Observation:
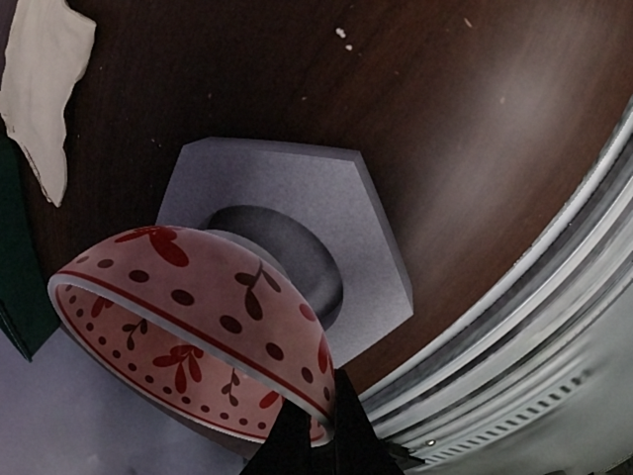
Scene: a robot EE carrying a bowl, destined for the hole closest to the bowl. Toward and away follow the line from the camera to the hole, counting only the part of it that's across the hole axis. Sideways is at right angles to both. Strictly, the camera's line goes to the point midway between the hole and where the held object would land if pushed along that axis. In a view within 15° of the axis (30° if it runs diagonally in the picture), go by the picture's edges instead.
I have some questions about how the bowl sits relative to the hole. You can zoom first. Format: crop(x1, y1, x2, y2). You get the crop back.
crop(100, 145, 430, 475)
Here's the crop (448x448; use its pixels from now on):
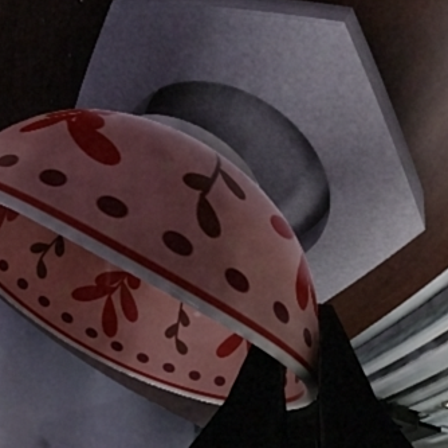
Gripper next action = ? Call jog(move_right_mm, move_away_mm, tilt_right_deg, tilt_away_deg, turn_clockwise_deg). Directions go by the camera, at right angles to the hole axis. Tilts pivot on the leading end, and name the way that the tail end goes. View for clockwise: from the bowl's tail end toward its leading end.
jog(11.1, -0.1, -7, -9, 0)
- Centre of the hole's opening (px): (216, 188)
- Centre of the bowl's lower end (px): (181, 181)
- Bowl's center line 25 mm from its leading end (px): (149, 241)
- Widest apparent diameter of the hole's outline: 226 px
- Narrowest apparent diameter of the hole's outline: 166 px
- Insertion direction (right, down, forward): [0.23, -0.45, 0.86]
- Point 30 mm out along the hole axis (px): (178, 246)
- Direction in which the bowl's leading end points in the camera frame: [0.22, -0.62, 0.75]
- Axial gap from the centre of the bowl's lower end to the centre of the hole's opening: 7 mm
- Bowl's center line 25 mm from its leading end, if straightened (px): (143, 229)
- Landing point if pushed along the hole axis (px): (191, 169)
